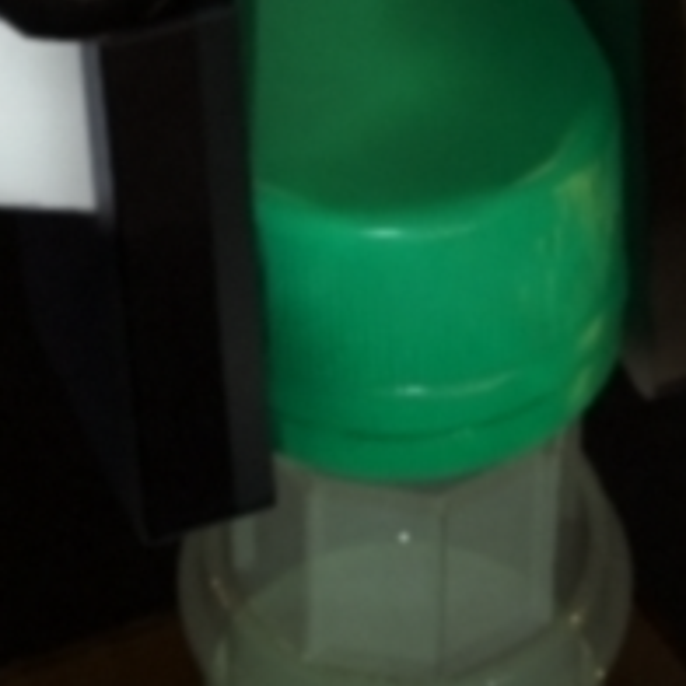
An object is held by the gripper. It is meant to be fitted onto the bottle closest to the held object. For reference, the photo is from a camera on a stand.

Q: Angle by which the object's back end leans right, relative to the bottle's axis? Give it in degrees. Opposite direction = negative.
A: -3
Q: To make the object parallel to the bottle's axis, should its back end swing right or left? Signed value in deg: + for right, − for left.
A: 3
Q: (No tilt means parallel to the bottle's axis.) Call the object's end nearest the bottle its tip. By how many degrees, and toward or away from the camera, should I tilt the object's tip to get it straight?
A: 6 degrees, away from the camera.
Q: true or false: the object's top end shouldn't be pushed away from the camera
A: true
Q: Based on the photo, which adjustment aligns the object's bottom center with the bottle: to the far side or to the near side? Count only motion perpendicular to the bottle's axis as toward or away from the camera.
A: Near side
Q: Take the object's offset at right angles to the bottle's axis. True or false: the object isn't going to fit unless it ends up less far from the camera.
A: True
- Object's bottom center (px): (406, 320)
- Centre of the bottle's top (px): (407, 374)
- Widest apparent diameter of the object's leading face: 437 px
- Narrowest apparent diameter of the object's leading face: 315 px
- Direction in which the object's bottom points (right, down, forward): [0.04, 0.70, 0.71]
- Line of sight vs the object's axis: 44 deg
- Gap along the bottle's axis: 4.0 mm
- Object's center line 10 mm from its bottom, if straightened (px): (407, 207)
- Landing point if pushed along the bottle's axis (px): (405, 364)
